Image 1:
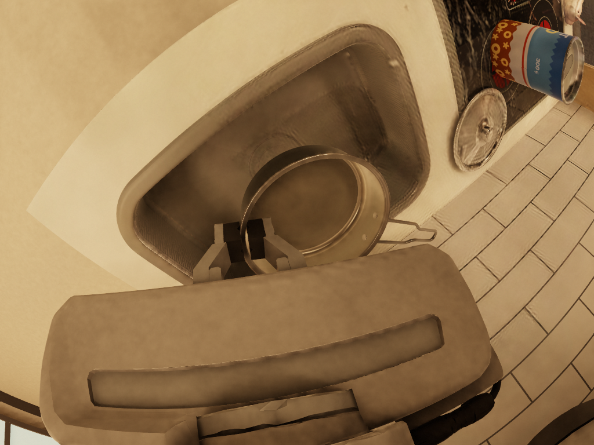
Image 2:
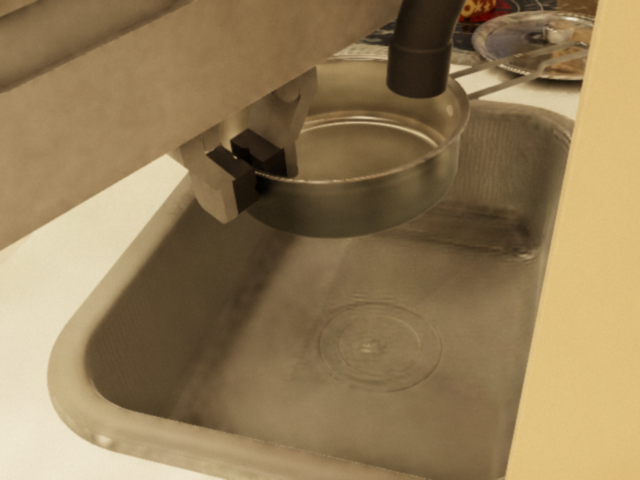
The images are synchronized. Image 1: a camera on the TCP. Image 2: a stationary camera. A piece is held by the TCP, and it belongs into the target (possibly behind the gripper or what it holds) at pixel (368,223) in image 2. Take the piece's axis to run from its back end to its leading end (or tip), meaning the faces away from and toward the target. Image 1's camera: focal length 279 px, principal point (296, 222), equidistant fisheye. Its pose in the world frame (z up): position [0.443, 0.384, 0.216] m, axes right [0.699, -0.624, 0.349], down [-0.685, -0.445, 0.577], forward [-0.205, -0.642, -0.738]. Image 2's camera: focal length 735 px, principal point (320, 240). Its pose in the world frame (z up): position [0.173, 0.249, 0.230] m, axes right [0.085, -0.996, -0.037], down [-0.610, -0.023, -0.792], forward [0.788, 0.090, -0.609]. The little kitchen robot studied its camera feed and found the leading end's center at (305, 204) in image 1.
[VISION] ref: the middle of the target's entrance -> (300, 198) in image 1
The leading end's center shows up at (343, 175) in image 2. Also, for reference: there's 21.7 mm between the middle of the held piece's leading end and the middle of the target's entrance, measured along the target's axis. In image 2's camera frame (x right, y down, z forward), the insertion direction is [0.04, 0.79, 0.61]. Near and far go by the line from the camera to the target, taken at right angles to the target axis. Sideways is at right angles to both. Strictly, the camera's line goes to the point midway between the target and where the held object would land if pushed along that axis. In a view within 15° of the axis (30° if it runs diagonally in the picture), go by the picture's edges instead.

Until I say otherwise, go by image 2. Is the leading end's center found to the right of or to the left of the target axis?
left
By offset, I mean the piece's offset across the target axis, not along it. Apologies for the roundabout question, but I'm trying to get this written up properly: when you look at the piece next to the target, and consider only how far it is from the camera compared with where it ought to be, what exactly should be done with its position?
Move it closer to the camera
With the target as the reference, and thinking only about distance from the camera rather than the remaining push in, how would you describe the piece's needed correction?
Closer to the camera
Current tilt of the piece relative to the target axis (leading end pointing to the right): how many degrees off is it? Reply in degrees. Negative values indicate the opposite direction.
3.4
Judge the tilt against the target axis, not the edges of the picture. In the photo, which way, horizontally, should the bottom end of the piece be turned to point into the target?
Left
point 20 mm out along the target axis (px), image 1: (310, 212)
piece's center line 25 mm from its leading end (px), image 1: (318, 226)
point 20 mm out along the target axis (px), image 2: (368, 182)
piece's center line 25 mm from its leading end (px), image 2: (338, 119)
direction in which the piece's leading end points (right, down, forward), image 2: [0.10, 0.78, 0.61]
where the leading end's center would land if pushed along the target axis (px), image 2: (344, 220)
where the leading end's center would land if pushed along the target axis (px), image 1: (294, 189)
